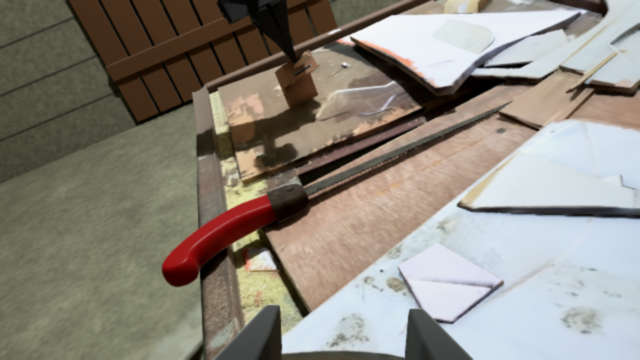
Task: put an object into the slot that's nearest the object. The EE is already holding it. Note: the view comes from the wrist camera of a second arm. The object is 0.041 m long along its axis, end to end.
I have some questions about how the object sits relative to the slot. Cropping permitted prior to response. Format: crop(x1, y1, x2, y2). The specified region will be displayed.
crop(250, 20, 350, 120)
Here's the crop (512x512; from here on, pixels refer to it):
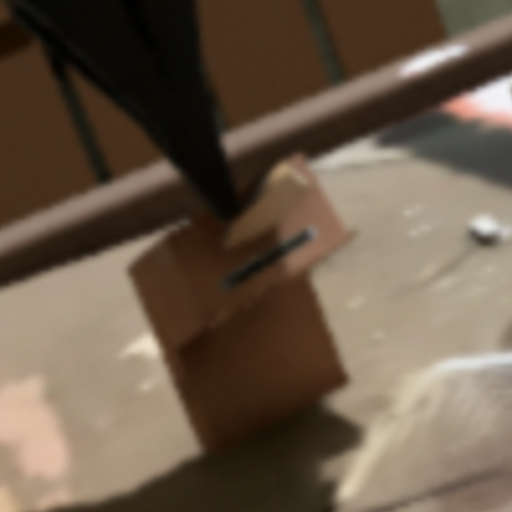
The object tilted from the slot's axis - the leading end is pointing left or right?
Right
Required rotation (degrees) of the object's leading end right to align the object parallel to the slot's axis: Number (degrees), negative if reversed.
-4
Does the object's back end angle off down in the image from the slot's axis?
No
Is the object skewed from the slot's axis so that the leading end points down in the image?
Yes
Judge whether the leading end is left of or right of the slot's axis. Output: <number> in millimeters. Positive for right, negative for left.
-3.7
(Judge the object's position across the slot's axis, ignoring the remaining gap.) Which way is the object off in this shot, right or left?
It's off to the left.
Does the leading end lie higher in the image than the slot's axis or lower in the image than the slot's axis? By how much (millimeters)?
5.7 mm higher
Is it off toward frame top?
Yes
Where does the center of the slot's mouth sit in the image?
[268, 258]
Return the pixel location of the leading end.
[255, 232]
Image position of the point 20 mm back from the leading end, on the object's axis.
[271, 201]
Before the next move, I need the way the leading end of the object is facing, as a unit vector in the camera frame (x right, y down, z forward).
[-0.22, 0.18, 0.96]
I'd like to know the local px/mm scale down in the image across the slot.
4.0
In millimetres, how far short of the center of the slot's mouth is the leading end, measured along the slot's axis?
Can't tell exactly from this far: roughly 0 to 41 mm. A closer look would help.
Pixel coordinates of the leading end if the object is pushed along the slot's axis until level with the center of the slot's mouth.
[253, 234]
